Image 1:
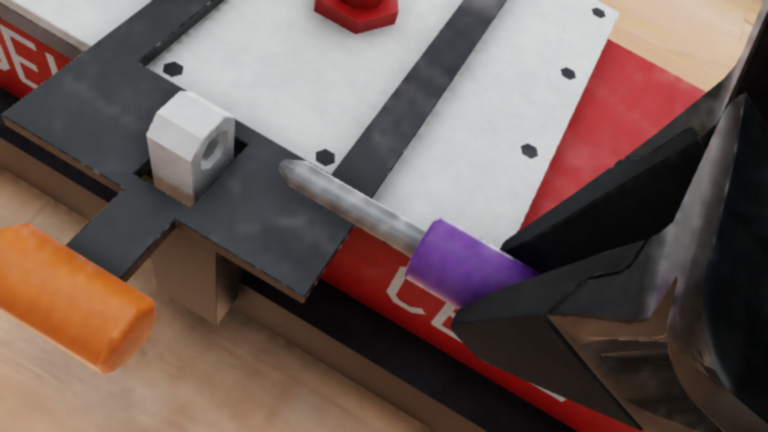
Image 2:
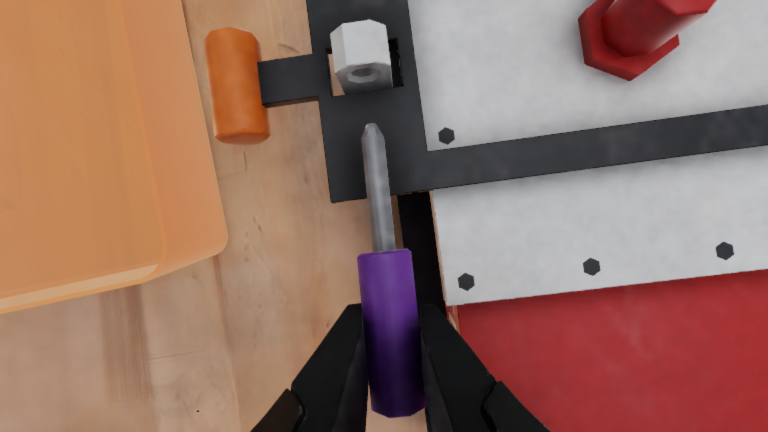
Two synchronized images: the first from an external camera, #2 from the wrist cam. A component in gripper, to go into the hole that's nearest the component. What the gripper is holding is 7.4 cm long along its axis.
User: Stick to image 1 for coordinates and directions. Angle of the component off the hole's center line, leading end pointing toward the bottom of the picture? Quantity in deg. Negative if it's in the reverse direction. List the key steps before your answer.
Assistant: Leading end at [281, 164]
50 mm back along its center line: [486, 283]
If it were straight, that would be at [484, 284]
The difference has a component of 1.2 px toward the top of the picture
At about 4.83 px/mm, that's 1.2 / 4.83 = 0.2 mm
Its rear end leans asin(0.2 / 50) = 0° that way
Answer: 0

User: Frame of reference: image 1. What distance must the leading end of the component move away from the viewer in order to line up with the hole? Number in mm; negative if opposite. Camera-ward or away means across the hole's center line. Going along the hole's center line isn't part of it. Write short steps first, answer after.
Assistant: Image 1: leading end at [281, 164], hole at [214, 149]
Image 2: leading end at [371, 124], hole at [364, 75]
Let g be the gap along the axis, d the offset away from image 1's camera, and s the offset downward in image 1
s ≈ -4.8 mm
In image 1 it looks 13.4 mm out along the axis: 0.94 g + 0.35 d + 0.01 s = 13.4
In image 2 it looks 0.2 mm across the axis (right is positive): 0.57 d - 0.82 s = 0.2
Solving: g = 16.7 mm, d = -6.6 mm
Answer: 6.6

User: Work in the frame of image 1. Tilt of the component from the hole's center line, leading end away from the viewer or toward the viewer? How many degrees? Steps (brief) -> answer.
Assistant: Leading end at [281, 164]
50 mm back along its center line: [486, 283]
If it were straight, that would be at [484, 284]
The difference has a component of 1.7 px toward the viewer
At about 0.67 px/mm, that's 1.7 / 0.67 = 2.5 mm
Its rear end leans asin(2.5 / 50) = 3° that way, so its leading end points away from the viewer
Answer: Away, 3°
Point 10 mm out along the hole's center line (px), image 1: [251, 171]
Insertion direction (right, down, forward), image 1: [-0.86, -0.51, 0.06]
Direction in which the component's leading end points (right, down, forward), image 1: [-0.86, -0.50, 0.12]
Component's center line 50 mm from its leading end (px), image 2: [390, 311]
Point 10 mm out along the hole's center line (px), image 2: [368, 109]
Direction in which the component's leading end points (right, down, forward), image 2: [-0.10, -0.99, 0.07]
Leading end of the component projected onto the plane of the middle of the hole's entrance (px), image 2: [363, 63]
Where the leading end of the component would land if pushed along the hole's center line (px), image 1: [216, 125]

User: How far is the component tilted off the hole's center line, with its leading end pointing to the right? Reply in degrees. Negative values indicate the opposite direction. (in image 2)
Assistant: 1

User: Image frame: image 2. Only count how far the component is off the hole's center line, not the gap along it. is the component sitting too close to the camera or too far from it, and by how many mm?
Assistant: too close to the camera, 8.2 mm
